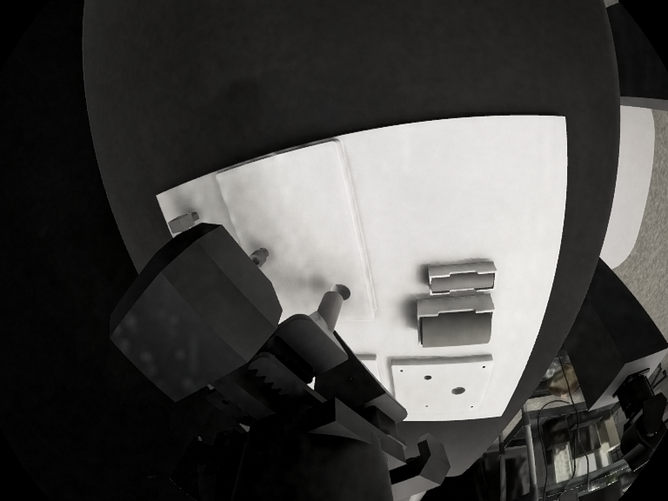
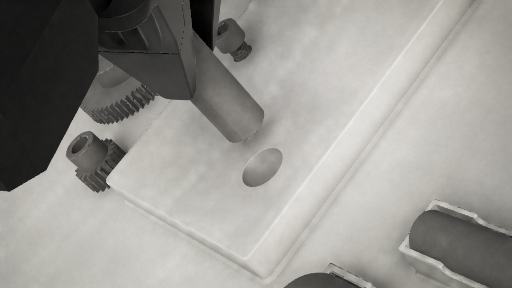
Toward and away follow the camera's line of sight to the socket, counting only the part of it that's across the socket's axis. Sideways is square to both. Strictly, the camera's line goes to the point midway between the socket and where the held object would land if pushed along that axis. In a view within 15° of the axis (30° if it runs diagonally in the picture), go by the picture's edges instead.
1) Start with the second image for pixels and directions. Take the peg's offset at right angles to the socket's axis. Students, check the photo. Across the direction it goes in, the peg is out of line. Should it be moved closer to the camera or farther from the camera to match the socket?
Closer

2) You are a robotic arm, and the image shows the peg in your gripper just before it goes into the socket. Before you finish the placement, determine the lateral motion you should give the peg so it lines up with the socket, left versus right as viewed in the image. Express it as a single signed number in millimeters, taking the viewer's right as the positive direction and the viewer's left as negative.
-5.7 mm

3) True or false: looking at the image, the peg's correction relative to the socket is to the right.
False

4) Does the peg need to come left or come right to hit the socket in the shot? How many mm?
Left, 5.7 mm
